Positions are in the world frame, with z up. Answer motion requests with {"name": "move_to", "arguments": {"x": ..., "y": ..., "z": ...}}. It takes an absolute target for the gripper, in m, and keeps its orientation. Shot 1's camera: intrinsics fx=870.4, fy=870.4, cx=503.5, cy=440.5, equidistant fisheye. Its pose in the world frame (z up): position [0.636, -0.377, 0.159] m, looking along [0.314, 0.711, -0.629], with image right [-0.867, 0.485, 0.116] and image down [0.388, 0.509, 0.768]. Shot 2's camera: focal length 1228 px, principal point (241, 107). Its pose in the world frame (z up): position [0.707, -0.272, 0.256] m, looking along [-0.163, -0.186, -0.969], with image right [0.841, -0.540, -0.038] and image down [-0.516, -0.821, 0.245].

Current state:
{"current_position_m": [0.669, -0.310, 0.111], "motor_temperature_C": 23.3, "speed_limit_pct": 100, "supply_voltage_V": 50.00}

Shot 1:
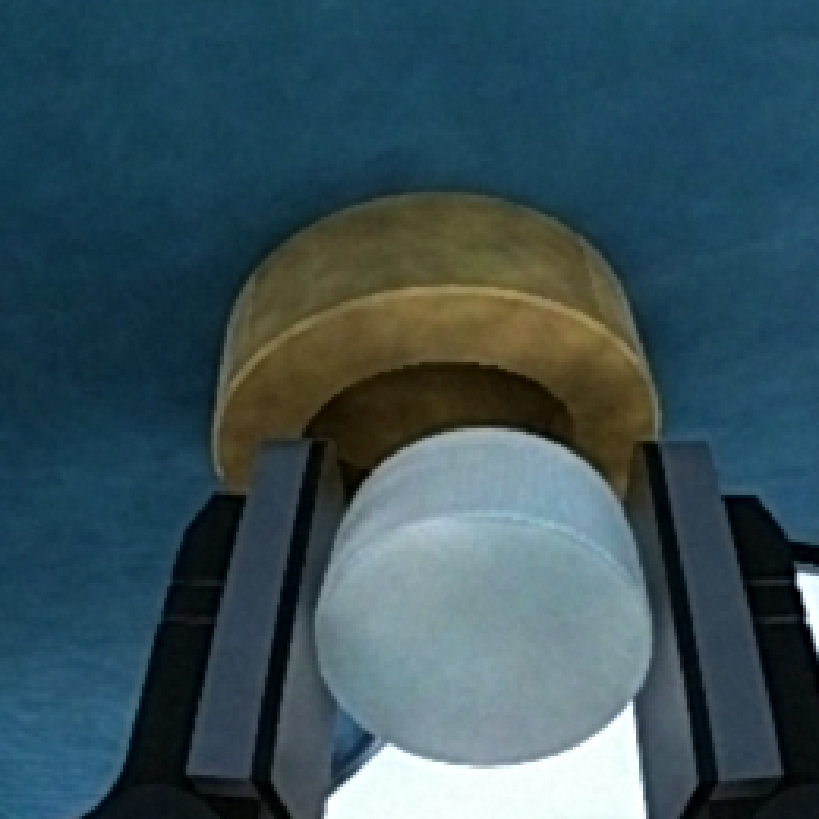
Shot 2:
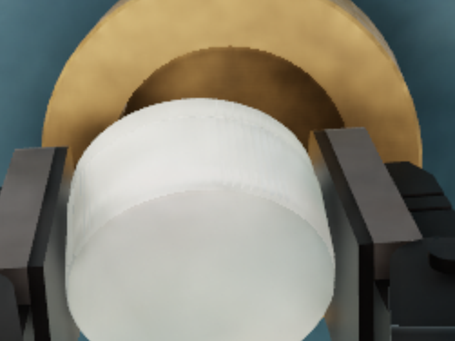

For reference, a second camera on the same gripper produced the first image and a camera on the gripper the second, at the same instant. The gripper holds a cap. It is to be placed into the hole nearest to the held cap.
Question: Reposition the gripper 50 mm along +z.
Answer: {"name": "move_to", "arguments": {"x": 0.669, "y": -0.310, "z": 0.161}}
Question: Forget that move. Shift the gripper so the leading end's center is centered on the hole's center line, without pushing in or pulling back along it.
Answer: {"name": "move_to", "arguments": {"x": 0.672, "y": -0.312, "z": 0.111}}
